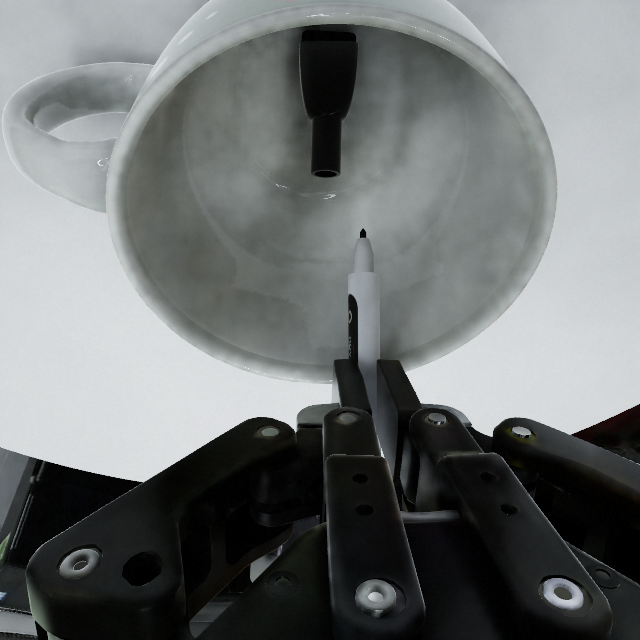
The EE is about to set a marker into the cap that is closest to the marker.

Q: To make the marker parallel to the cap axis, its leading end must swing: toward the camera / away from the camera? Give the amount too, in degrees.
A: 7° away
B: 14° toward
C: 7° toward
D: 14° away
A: C
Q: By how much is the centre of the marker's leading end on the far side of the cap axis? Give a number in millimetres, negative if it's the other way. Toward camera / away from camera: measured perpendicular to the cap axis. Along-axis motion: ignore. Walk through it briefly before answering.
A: Leading end at (363, 227), cap at (325, 174)
Gap along the axis ≈ 18.6 mm
Pushed straight in, it lands at (364, 171)
Its miss has a component of 3.1 px toward the camera
Scale that way ≈ 0.87 px/mm
Offset = 3.1 / 0.87 = 3.6 mm
Answer: -3.6
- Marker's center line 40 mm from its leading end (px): (364, 349)
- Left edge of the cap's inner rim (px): (314, 173)
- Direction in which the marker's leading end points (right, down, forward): [0.00, -0.99, 0.14]
